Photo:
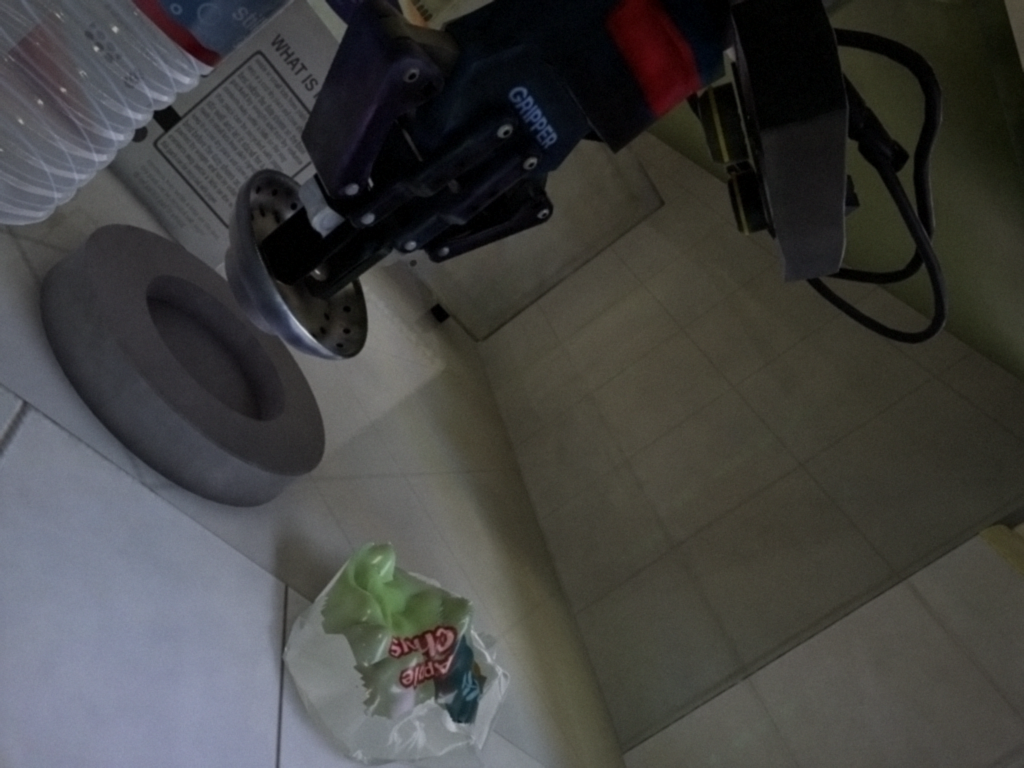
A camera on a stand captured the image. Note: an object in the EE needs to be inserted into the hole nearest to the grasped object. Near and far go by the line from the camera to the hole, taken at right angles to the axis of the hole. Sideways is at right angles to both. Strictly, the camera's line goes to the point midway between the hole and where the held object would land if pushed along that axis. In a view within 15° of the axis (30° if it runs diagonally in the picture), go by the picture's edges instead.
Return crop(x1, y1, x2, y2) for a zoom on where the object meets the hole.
crop(40, 180, 340, 480)
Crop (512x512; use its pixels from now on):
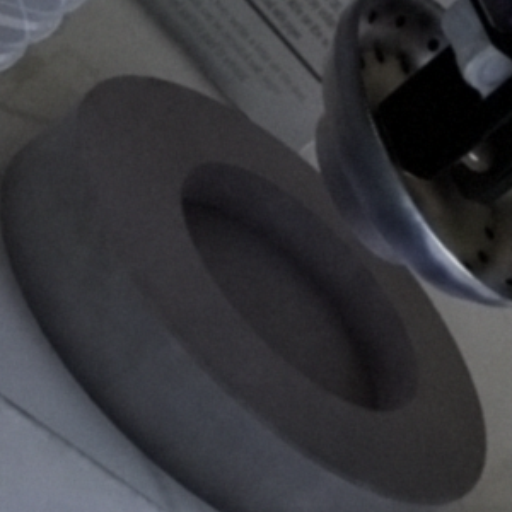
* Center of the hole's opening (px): (308,286)
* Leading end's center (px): (372,186)
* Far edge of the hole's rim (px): (351,249)
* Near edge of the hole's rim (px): (254,332)
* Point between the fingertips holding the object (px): (428,158)
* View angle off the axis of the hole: 66.5 degrees
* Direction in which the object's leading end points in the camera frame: [-0.91, 0.35, 0.24]
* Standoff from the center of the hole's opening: 27.5 mm
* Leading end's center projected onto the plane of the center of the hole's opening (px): (285,256)
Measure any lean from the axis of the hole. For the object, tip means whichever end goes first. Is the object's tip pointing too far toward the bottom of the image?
No
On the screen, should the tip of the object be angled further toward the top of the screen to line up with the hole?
No
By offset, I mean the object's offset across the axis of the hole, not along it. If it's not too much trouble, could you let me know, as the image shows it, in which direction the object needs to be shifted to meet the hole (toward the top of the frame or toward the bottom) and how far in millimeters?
Toward the bottom of the frame, 8.7 mm
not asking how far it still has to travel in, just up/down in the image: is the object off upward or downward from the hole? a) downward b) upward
b
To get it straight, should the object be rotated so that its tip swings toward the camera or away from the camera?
Toward the camera
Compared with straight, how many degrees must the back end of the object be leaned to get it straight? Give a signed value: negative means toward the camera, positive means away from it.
+9.4°
